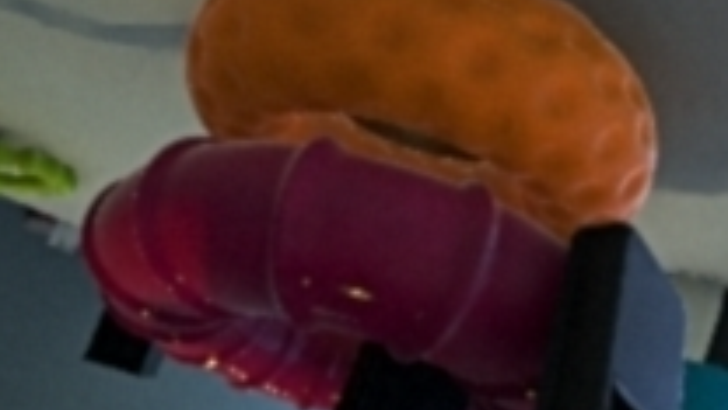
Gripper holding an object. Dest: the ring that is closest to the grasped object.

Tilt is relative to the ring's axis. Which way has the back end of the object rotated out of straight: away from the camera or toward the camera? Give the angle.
Toward the camera, 12°

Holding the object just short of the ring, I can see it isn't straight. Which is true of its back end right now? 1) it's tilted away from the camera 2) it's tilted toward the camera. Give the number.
2

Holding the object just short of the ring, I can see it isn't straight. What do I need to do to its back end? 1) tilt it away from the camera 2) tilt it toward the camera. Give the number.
1

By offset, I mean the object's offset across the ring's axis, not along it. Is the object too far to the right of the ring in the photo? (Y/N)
Y
